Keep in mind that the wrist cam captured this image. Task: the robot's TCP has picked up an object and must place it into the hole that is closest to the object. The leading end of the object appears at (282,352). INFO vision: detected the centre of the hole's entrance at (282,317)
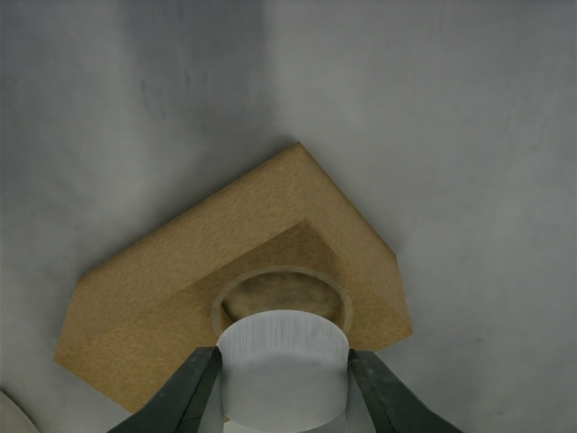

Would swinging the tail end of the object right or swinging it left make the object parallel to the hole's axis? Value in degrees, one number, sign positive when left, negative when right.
0
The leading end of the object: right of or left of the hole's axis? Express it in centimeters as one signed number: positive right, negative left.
0.0
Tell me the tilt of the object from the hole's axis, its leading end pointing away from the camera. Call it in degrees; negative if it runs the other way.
-4
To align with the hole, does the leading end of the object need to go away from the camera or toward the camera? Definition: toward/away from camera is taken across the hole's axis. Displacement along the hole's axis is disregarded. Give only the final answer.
Away
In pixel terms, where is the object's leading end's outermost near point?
(281,309)
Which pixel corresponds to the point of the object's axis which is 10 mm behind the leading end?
(283,393)
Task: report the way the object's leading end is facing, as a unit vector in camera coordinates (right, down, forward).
[-0.03, -0.68, 0.74]
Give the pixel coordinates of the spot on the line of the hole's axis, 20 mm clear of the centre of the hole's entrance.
(284,390)
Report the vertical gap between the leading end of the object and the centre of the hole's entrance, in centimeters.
1.2
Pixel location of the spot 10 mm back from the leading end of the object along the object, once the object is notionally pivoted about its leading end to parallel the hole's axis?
(283,391)
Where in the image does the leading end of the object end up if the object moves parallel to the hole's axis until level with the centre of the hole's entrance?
(281,310)
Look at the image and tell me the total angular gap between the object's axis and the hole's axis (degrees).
4
